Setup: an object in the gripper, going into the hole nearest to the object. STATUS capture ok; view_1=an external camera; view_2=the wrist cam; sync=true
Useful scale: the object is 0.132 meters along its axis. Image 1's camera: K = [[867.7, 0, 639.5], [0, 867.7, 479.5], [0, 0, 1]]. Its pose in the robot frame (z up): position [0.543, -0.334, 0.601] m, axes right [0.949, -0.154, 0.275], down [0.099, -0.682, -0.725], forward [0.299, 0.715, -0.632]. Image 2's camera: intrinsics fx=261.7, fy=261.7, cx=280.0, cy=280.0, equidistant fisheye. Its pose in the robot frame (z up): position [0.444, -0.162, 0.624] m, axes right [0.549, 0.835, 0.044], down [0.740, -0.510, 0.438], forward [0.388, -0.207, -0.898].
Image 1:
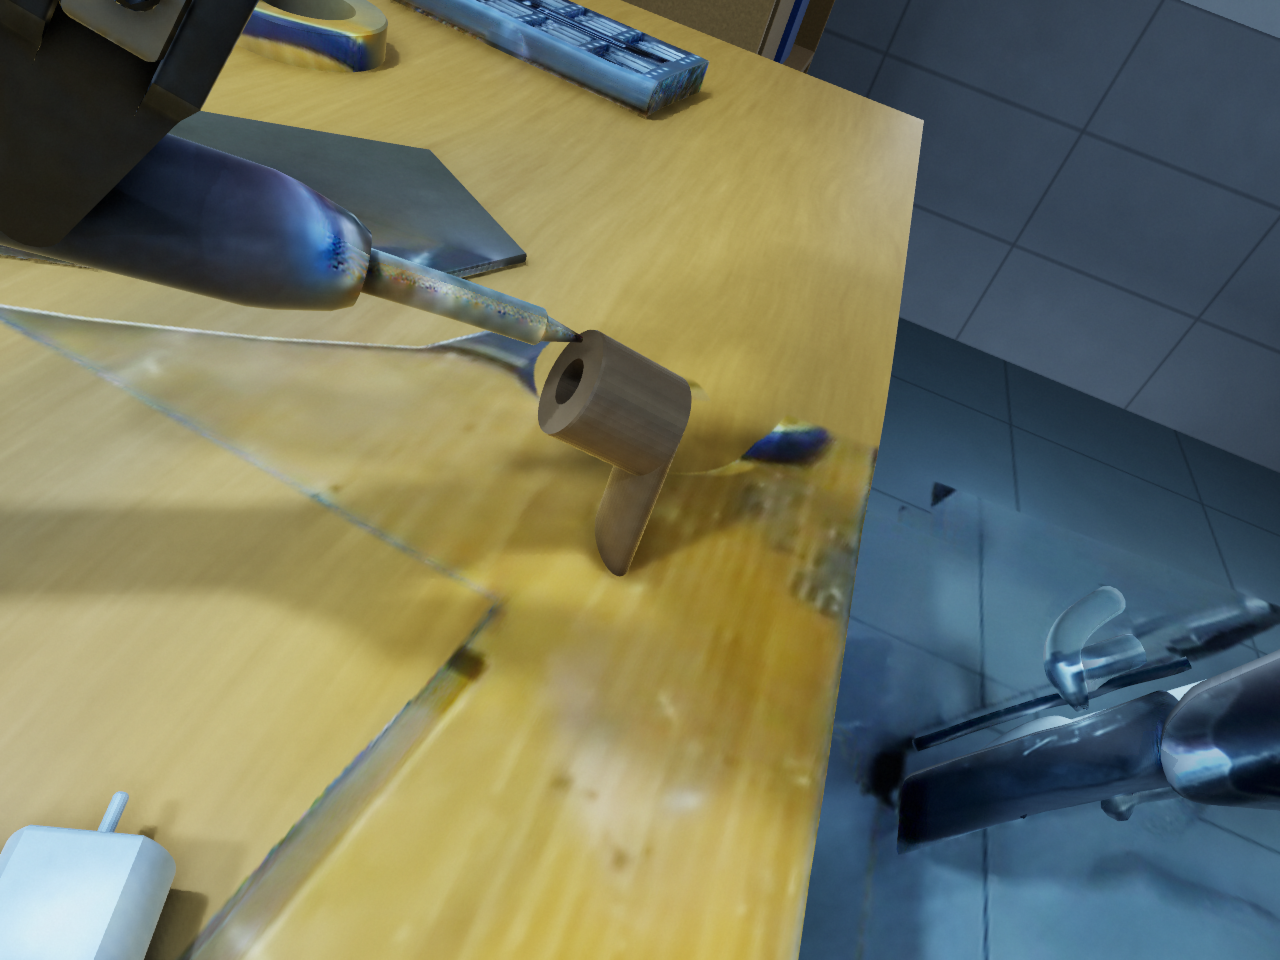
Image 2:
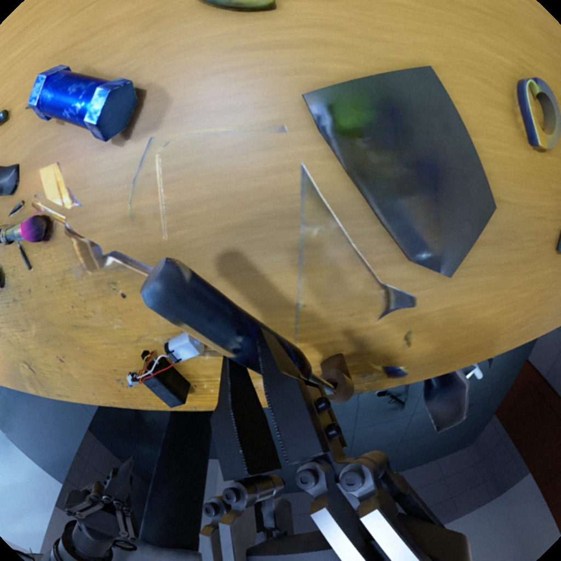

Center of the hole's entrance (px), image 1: [569, 381]
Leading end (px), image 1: [582, 339]
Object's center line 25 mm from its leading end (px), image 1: [451, 302]
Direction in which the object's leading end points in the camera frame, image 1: [0.85, 0.17, 0.50]
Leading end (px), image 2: [335, 393]
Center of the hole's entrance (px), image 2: [330, 384]
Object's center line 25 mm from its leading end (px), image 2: [315, 382]
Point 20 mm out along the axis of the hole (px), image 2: [319, 377]
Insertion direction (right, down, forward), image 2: [0.49, 0.53, 0.69]
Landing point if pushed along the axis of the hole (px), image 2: [336, 393]
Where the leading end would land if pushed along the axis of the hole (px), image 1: [593, 345]

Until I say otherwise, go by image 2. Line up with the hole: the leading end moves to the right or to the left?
Left

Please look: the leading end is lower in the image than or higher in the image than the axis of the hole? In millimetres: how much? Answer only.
Lower, 7.4 mm

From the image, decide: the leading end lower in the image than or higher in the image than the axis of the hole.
Lower

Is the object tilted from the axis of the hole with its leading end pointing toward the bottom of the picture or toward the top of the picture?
Down

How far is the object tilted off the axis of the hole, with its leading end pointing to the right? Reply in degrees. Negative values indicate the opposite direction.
9

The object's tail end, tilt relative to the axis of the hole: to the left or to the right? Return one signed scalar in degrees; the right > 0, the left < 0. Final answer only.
-9

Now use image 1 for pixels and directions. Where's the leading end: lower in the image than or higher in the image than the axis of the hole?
Higher

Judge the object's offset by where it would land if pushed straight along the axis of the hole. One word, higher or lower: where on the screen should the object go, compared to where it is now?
lower
